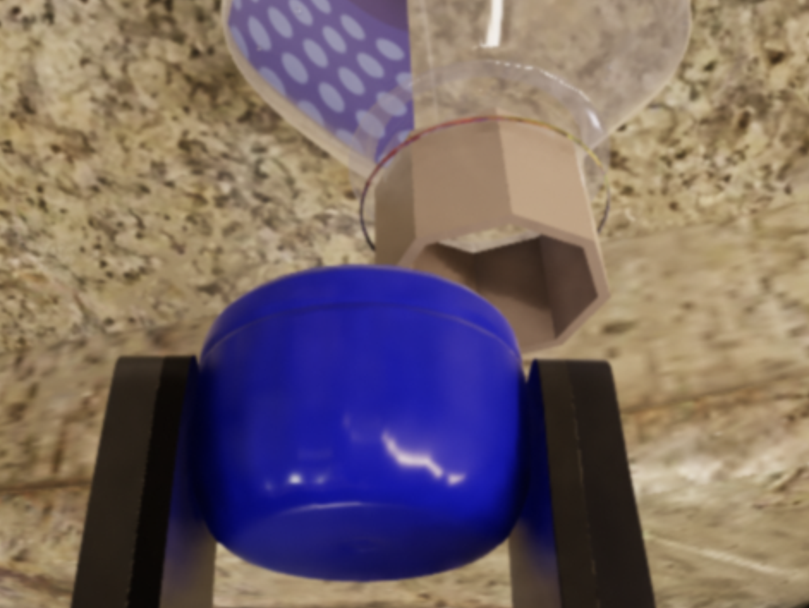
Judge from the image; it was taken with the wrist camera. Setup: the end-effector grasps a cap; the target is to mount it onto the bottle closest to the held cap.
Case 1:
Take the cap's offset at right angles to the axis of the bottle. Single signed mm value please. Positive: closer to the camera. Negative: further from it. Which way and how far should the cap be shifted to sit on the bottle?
-5.9
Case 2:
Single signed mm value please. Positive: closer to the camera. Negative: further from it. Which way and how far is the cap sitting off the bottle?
5.9
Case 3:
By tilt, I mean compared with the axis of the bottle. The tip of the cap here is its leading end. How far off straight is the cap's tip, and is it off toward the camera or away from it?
4°, toward the camera
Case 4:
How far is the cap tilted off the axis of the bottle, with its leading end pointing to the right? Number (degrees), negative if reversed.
0
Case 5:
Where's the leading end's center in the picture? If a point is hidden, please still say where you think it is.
(360, 349)
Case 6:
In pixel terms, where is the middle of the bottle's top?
(495, 296)
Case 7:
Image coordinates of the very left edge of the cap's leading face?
(208, 356)
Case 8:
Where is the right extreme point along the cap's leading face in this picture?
(516, 340)
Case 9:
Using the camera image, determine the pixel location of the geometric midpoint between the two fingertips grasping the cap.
(360, 422)
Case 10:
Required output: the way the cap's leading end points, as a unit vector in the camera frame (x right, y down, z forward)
[-0.01, -0.80, 0.60]
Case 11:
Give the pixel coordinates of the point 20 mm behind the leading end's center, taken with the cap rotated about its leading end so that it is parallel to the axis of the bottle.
(358, 535)
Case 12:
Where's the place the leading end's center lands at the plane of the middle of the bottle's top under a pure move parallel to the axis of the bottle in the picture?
(361, 269)
